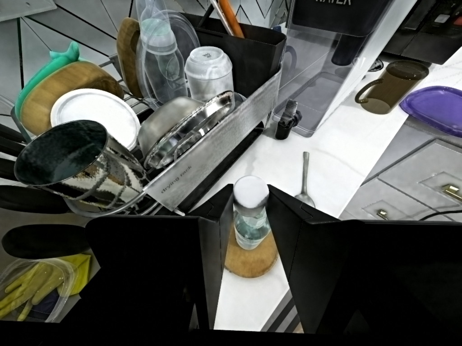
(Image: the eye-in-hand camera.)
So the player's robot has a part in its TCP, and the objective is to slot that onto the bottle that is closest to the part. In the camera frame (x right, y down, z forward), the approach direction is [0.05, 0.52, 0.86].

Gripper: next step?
Shift the part 7 mm right and 2 mm closer to the camera. Then slide it straight on.
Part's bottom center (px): [248, 201]
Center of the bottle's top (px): [256, 208]
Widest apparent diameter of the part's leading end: 31 px
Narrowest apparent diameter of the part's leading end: 29 px
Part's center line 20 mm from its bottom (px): [250, 191]
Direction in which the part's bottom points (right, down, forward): [0.04, 0.50, 0.86]
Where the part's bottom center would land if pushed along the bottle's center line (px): [248, 203]
